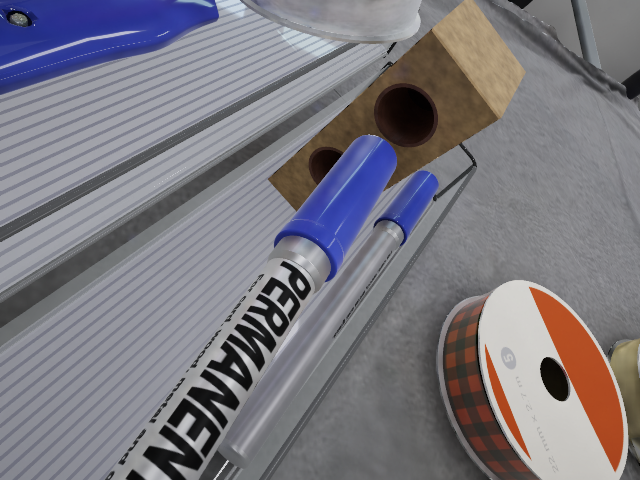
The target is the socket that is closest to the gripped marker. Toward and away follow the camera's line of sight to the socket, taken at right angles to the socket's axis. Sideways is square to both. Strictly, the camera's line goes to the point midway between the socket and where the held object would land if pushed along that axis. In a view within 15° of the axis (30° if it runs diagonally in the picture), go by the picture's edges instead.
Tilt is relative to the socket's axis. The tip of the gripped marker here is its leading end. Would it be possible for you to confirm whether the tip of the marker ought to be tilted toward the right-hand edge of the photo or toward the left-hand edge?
It ought to be tilted toward the right-hand edge.

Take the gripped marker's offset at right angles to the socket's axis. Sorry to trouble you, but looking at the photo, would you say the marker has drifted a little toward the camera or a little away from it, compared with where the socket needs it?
away

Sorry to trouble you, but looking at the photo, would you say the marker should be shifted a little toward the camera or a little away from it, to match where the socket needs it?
toward

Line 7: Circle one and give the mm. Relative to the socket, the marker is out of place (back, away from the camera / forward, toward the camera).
Back, away from the camera, 7 mm
